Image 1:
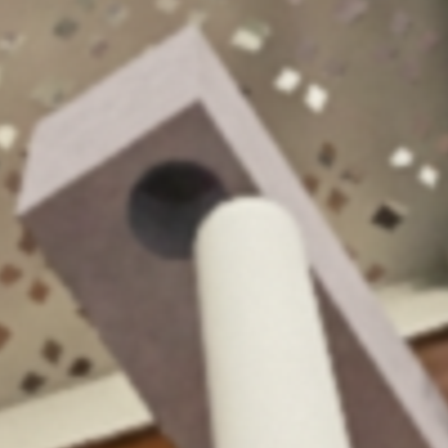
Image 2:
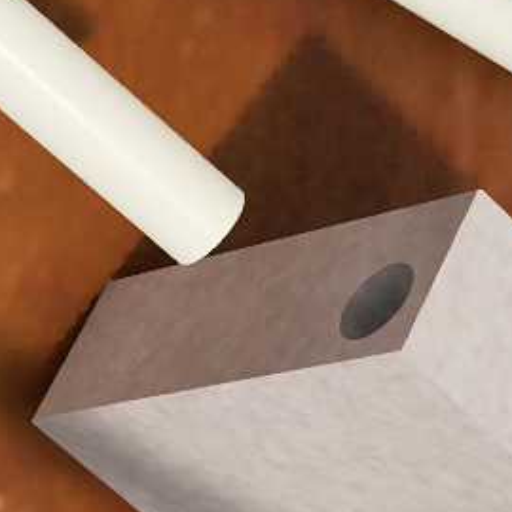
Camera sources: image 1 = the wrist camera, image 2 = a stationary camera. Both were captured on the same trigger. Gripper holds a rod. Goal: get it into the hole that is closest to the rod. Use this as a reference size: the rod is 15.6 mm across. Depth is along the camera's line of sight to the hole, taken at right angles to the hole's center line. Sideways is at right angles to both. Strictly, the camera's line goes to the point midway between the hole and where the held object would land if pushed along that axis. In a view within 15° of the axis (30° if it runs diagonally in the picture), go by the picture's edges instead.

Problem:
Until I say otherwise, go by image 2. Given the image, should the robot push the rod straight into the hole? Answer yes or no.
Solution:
No. Tilt the rod's tail end 5° toward the camera, pivoting on its leading end. Move the rod 9.8 mm up in the image and 6.0 mm away from the camera. Then slide it straight in.
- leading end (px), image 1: (248, 247)
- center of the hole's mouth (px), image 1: (178, 210)
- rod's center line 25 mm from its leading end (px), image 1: (261, 329)
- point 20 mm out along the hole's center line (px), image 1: (179, 253)
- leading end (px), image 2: (211, 228)
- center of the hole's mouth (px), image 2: (376, 301)
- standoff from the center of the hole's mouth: 34.7 mm
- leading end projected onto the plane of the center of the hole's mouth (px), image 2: (349, 354)
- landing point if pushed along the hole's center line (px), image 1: (238, 173)
